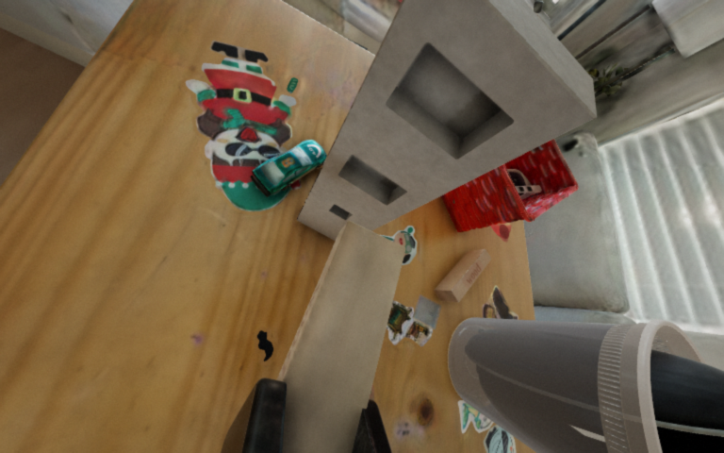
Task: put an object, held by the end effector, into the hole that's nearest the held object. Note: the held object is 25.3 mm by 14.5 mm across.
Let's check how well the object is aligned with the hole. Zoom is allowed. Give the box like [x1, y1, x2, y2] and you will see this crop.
[120, 13, 560, 453]
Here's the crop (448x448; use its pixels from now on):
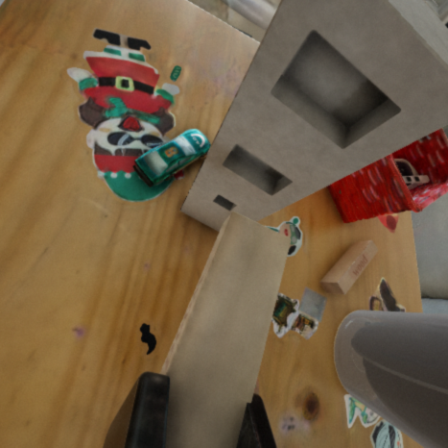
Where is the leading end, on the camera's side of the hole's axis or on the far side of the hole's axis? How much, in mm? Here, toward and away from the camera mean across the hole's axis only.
camera's side, 3.2 mm
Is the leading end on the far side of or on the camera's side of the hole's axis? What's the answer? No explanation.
camera's side
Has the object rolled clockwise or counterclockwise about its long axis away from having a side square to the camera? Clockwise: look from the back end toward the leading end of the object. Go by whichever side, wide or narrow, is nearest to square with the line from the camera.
clockwise
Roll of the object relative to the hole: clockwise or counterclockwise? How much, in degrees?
counterclockwise, 5°
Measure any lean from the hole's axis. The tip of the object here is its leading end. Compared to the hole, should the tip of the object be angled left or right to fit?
Right.
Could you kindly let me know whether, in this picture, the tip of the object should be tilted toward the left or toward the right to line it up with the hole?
The tip should be tilted toward the right.
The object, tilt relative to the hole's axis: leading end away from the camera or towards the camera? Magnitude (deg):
away, 4°
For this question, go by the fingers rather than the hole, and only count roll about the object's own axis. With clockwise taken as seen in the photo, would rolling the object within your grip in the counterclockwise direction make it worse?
Yes
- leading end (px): (255,230)
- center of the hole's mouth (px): (255,172)
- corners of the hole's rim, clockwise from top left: (235,143), (293,181), (271,196), (221,164)
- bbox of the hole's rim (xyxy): [221, 143, 293, 196]
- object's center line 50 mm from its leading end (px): (207,374)
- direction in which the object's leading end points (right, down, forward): [0.31, -0.84, 0.45]
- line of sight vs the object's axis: 65°
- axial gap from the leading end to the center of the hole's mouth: 27.5 mm
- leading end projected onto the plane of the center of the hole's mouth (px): (277,177)
